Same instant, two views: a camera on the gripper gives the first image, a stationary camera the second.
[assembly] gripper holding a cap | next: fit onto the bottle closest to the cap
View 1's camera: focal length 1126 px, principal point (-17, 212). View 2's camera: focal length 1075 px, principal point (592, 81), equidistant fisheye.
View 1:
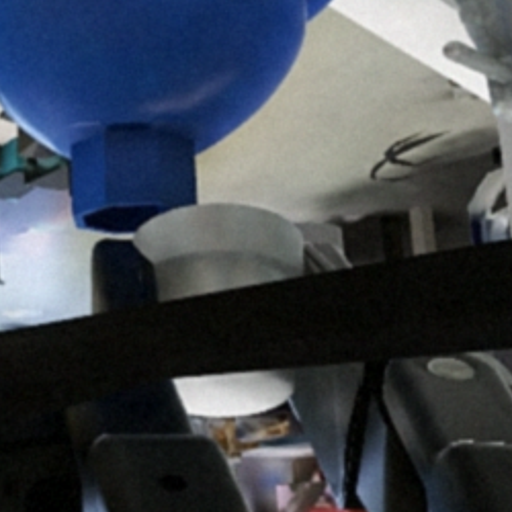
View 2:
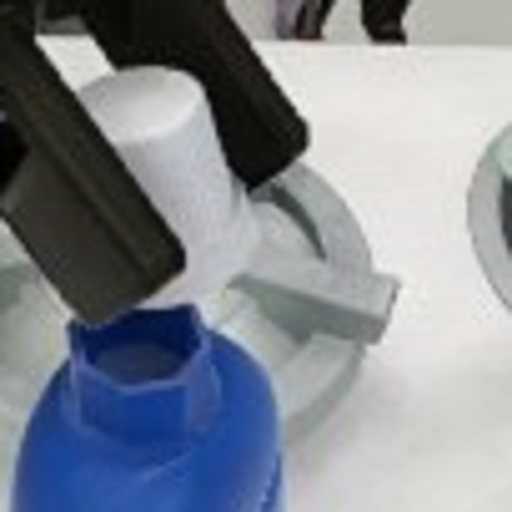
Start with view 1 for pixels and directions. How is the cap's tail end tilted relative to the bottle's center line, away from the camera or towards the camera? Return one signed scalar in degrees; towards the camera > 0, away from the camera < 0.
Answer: +15.1

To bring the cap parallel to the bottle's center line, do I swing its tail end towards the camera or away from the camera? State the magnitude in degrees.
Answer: 15.1° away

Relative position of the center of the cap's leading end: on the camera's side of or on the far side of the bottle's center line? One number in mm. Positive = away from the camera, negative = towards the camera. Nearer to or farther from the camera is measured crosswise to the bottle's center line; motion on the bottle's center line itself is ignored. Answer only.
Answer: -2

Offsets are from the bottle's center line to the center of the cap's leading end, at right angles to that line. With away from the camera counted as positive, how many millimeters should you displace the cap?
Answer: 2 mm

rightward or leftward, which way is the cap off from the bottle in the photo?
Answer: rightward
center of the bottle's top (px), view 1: (135, 219)
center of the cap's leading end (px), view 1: (215, 243)
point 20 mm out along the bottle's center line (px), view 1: (140, 350)
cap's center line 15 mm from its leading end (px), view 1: (221, 337)
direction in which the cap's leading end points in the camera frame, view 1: [0.05, -0.86, 0.50]
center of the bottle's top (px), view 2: (138, 335)
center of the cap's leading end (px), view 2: (167, 250)
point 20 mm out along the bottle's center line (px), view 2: (137, 224)
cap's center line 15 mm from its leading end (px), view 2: (144, 158)
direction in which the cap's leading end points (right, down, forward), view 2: [-0.01, 0.87, 0.49]
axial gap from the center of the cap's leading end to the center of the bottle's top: 5 mm
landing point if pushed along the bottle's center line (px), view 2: (167, 275)
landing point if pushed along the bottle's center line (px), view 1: (213, 211)

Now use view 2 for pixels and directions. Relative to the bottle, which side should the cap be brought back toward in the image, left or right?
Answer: Left

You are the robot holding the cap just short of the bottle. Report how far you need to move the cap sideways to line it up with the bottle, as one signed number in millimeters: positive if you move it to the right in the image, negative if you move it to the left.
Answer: -4 mm

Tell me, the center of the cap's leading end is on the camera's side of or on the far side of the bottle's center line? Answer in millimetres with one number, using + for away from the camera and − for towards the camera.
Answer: +11
